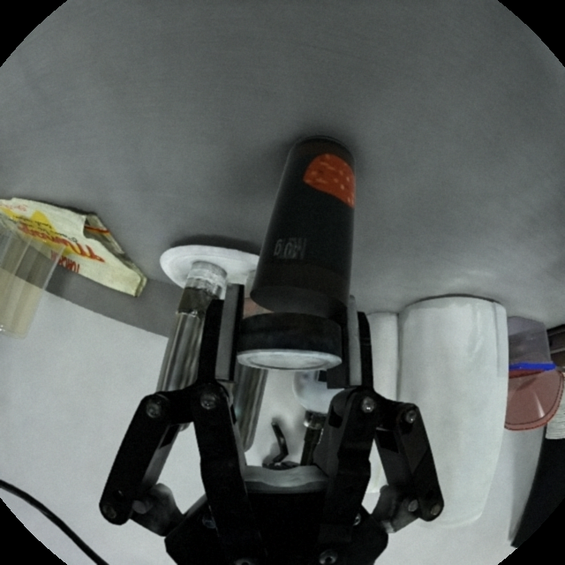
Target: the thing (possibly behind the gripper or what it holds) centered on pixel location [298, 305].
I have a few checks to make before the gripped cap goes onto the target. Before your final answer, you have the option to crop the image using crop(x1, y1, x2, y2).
crop(220, 210, 420, 410)
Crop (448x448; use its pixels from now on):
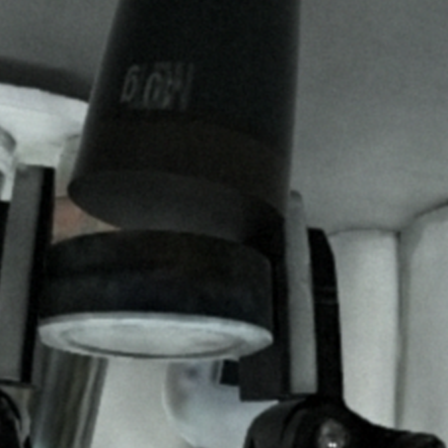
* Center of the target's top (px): [175, 215]
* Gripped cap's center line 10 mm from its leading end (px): [152, 328]
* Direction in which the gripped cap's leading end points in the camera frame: [0.05, -0.88, 0.48]
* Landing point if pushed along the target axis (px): [165, 213]
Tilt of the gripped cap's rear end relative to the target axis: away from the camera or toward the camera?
Toward
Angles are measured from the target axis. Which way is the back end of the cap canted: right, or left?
It's canted right.
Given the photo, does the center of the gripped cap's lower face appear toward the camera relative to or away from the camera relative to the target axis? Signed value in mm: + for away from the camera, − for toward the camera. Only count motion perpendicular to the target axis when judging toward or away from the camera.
0.2
